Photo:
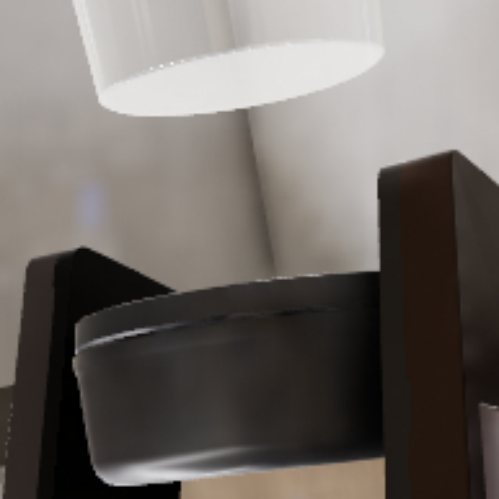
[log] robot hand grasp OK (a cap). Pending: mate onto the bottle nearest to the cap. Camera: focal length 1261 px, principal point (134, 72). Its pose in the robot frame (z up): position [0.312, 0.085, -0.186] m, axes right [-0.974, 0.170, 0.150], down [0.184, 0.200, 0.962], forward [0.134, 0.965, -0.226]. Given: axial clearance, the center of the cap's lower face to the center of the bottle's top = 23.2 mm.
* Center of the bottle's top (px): (241, 84)
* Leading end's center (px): (263, 304)
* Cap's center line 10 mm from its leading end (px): (276, 403)
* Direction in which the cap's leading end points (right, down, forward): [-0.10, -0.95, 0.30]
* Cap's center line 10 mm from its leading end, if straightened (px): (280, 402)
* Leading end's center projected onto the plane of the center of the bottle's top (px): (226, 90)
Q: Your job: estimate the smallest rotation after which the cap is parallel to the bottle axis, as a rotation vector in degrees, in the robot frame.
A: [-5, -2, 0]
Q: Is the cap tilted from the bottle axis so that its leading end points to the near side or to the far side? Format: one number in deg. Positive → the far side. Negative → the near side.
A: +5
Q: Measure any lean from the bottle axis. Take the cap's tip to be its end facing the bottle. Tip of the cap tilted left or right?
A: Right
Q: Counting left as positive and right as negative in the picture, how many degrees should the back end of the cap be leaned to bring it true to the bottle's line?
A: -2°
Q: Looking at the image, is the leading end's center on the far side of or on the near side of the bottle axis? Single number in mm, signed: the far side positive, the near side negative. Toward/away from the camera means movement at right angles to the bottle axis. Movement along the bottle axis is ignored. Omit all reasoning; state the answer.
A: +1.6
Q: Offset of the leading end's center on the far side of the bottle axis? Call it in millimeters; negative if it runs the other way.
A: +1.6
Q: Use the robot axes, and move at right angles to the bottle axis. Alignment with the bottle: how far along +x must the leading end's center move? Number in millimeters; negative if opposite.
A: -1.8
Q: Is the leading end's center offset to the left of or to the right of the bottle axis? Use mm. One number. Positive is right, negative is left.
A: -1.7
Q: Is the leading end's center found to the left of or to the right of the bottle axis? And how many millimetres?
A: 1.7 mm left
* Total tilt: 5°
